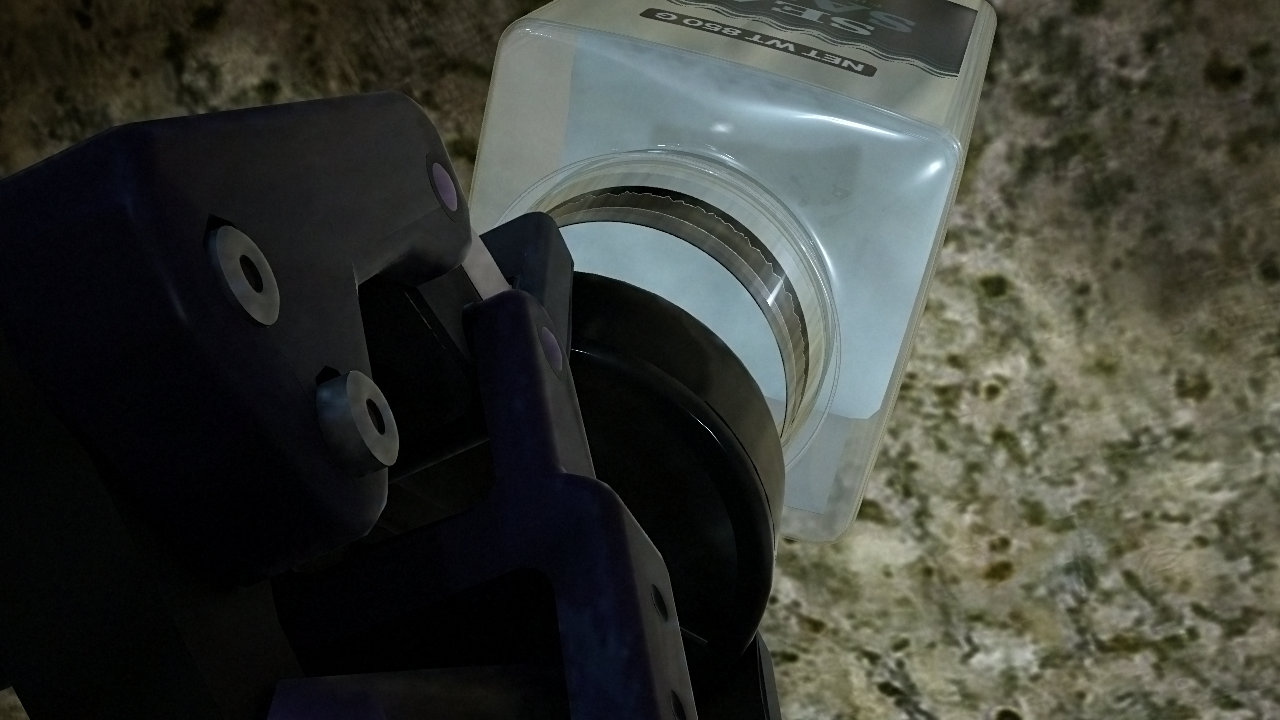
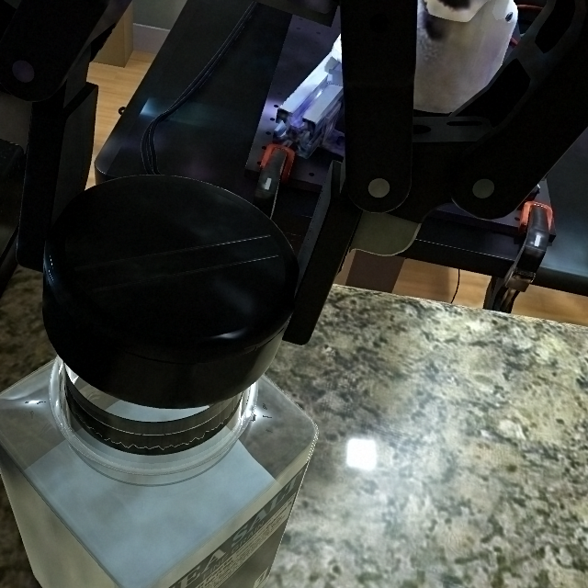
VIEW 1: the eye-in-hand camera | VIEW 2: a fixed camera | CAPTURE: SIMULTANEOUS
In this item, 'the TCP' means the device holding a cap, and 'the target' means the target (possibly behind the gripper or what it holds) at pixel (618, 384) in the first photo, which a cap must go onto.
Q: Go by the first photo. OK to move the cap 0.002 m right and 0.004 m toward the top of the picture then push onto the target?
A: Not yet. Swing the cap's back end 5.3 degrees left and 4.9 degrees toward the top of the picture, pivoting on its leading end. Then make that move, and push it straight on.
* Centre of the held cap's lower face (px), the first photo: [568, 465]
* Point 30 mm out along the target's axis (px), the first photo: [551, 482]
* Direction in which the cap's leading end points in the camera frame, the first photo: [0.16, -0.45, 0.88]
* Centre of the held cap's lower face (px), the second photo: [166, 311]
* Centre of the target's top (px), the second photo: [157, 343]
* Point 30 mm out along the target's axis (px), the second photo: [158, 261]
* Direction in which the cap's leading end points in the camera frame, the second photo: [-0.27, 0.67, 0.69]
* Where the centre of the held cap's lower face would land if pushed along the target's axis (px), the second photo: [165, 356]
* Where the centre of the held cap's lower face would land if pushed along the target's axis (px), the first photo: [605, 410]
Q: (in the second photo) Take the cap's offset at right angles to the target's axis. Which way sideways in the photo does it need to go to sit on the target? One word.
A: left
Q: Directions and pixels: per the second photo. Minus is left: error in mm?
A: 2 mm
